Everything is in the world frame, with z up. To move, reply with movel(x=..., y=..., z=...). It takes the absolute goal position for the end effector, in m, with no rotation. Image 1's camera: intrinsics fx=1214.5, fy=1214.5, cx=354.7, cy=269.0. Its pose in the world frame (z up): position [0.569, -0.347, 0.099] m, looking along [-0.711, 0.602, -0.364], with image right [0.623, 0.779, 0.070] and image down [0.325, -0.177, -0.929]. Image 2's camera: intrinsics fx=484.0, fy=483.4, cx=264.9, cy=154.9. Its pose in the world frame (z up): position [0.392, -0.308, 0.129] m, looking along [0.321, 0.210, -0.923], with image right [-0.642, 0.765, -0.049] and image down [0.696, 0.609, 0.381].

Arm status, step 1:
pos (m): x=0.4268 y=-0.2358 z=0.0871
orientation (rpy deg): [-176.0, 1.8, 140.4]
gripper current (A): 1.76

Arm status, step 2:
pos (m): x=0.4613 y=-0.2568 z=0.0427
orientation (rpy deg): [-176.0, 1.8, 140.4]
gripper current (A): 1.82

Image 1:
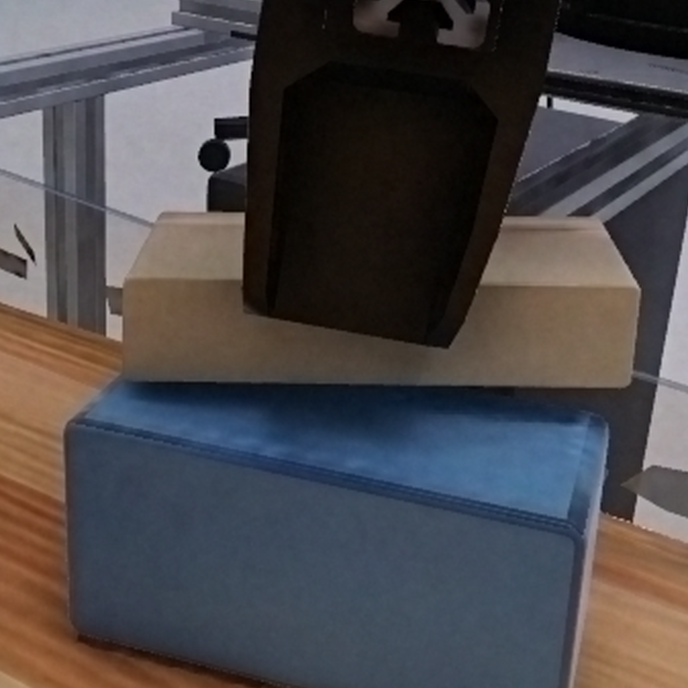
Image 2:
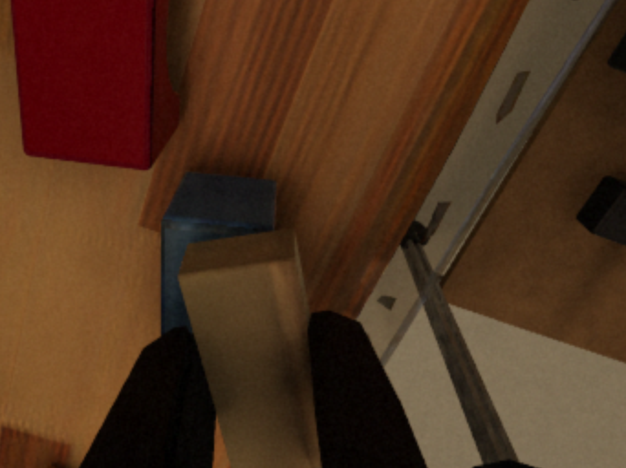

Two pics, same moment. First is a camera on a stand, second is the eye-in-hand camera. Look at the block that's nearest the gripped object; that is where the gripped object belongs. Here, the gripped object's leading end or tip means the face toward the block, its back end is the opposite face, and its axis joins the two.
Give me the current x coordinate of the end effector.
0.4613

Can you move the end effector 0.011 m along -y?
movel(x=0.4613, y=-0.2678, z=0.0427)

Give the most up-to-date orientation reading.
[-176.0, 1.8, 140.4]

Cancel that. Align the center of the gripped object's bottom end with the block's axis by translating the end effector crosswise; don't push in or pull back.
movel(x=0.4696, y=-0.2678, z=0.0427)
